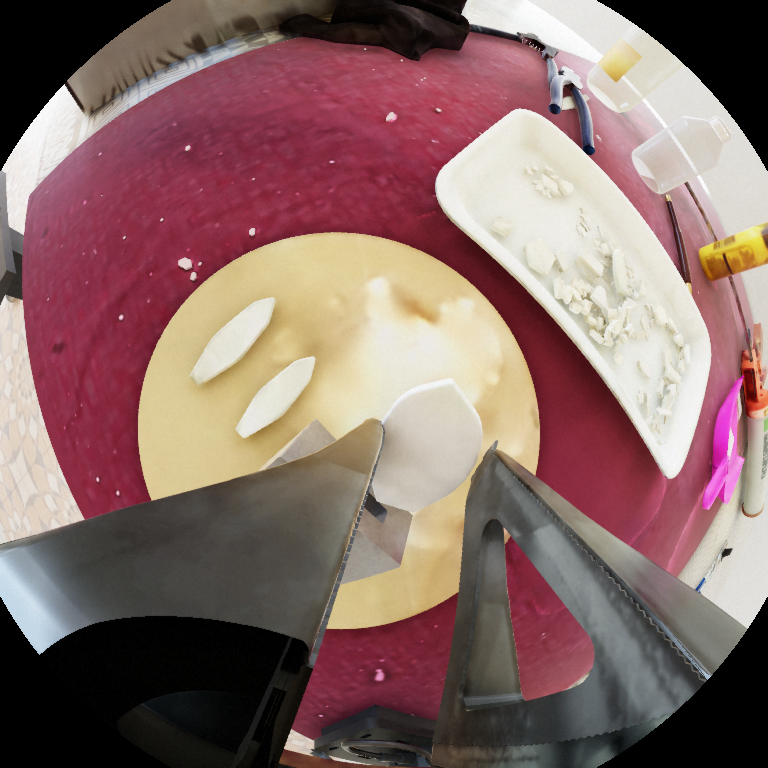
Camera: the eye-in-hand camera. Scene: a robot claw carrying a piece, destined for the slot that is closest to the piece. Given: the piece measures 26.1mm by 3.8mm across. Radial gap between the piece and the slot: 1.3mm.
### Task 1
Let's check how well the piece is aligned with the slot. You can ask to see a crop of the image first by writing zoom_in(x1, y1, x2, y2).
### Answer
zoom_in(260, 330, 590, 660)
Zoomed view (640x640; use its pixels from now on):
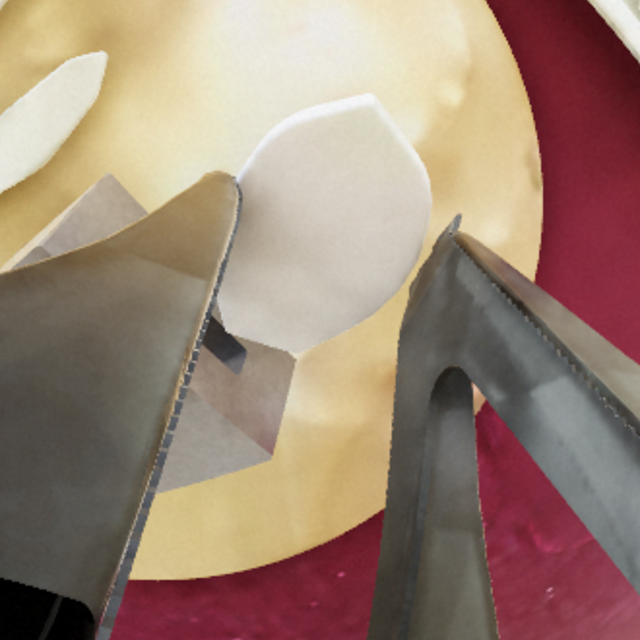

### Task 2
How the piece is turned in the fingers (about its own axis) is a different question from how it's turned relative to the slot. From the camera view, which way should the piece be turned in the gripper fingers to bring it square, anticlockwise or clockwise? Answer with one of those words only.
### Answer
anticlockwise

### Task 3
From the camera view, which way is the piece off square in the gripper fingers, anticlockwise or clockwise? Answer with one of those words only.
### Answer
clockwise
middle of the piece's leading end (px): [260, 338]
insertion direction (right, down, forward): [-0.71, 0.58, 0.40]
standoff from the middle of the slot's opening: 7 mm

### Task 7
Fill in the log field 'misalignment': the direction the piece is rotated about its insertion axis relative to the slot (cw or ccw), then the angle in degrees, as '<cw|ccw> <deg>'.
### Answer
ccw 2
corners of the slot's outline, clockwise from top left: [123, 227], [248, 350], [239, 377], [105, 250]
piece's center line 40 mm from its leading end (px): [378, 112]
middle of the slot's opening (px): [181, 304]
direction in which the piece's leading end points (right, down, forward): [-0.32, 0.85, 0.42]

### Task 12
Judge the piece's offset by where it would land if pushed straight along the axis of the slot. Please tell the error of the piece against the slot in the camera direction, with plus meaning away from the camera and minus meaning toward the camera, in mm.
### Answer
+3 mm

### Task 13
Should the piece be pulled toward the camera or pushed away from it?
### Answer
pulled
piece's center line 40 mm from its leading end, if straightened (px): [496, 198]

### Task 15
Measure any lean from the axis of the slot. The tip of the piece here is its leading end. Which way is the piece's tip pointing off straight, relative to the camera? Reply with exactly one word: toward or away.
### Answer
away
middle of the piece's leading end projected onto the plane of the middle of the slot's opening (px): [226, 355]
